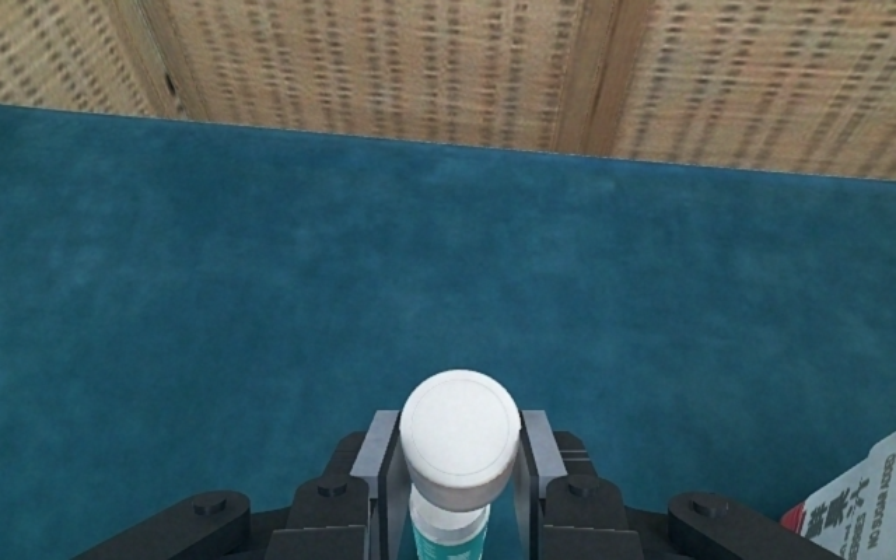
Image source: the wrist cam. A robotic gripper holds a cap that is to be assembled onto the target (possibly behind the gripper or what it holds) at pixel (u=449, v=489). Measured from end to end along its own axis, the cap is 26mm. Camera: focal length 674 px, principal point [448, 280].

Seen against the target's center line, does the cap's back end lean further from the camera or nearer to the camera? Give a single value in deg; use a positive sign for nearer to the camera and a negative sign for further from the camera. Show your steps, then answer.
If it were straight, the cap would be seen about 18° from end-on
It's seen about 14° from end-on
Its back end leans 18 - 14 = 4° nearer to the camera, so its leading end points further from the camera
Answer: 4
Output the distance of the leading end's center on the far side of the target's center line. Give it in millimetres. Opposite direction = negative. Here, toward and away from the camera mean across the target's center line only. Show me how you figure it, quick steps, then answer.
Leading end at [460, 458], target at [449, 489]
Gap along the axis ≈ 34.8 mm
Pushed straight on, it lands at [459, 498]
Its miss has a component of 8.6 px nearer to the camera
Scale that way ≈ 3.57 px/mm
Offset = 8.6 / 3.57 = 2.4 mm
Answer: -2.4
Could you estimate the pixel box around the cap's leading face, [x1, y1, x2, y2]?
[407, 407, 512, 513]
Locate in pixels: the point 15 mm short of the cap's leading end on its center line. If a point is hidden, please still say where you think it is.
[460, 440]
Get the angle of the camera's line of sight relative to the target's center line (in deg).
16
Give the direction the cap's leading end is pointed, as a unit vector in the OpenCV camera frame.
[0.02, 0.49, 0.87]
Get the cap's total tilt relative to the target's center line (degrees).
4
